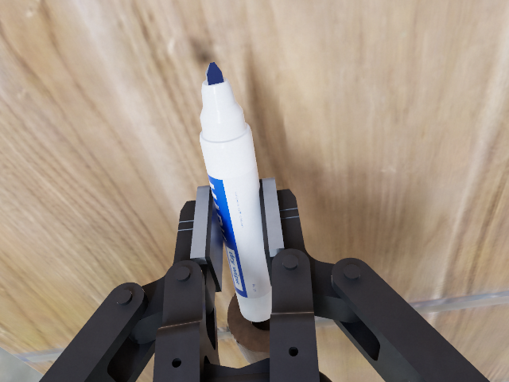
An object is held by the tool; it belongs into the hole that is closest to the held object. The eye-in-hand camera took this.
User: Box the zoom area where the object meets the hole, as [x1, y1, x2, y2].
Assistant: [180, 210, 350, 380]
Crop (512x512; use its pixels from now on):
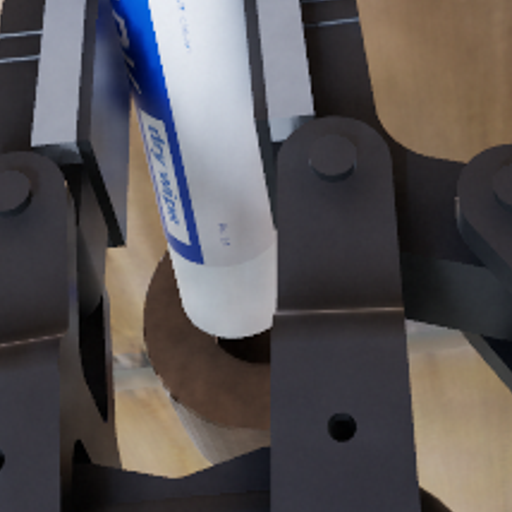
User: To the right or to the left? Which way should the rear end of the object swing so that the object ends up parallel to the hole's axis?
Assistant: left
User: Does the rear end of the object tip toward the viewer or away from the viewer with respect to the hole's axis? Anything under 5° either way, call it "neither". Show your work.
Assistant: Leading end at [238, 291]
50 mm back along its center line: [191, 52]
If it were straight, that would be at [168, 109]
The difference has a component of 50.0 px away from the viewer
At about 5.83 px/mm, that's 50.0 / 5.83 = 8.6 mm
Its rear end leans asin(8.6 / 50) = 10° that way, so its leading end points toward the viewer
=> away
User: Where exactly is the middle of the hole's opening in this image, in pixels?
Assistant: [266, 303]
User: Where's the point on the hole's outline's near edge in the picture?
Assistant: [287, 359]
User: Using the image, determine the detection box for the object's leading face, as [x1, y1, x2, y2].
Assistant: [182, 247, 294, 338]
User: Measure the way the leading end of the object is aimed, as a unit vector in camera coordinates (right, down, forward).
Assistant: [0.13, 0.81, 0.57]
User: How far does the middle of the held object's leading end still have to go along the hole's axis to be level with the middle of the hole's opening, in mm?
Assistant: 5.9 mm
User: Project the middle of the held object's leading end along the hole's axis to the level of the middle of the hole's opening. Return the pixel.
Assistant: [244, 308]
